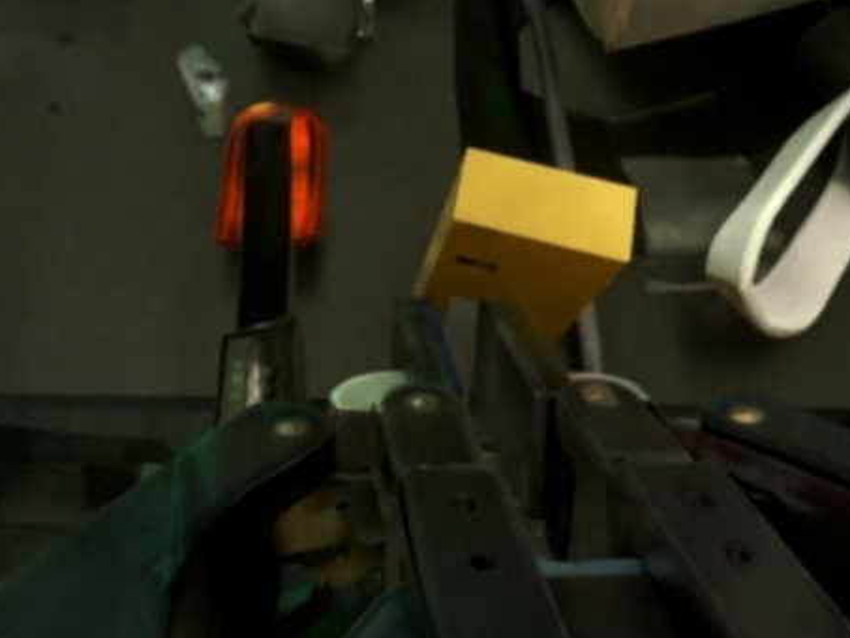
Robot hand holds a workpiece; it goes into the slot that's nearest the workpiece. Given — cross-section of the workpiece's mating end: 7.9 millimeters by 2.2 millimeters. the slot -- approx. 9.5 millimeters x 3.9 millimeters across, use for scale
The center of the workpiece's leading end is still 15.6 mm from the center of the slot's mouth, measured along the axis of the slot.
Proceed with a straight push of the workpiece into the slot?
Not yet. Tilt the workpiece's back end 16° to the near side, pivoting on its leading end. Turn it 2° counterclockwise, as seen from its back end. Shift the workpiece 17.6 mm to the far side. Then guide it straight in.
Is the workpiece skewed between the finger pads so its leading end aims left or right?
Right
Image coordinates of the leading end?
(468, 299)
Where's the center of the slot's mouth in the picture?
(476, 263)
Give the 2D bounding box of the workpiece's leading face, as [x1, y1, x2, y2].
[447, 294, 489, 304]
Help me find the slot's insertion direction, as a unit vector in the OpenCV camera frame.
[0.23, -0.85, 0.48]
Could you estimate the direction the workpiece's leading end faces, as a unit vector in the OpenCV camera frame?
[0.22, -0.95, 0.21]
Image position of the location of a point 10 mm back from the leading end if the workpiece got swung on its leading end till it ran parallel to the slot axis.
(459, 348)
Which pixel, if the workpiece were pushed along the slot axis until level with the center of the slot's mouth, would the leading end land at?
(481, 228)
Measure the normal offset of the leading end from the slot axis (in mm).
17.6 mm
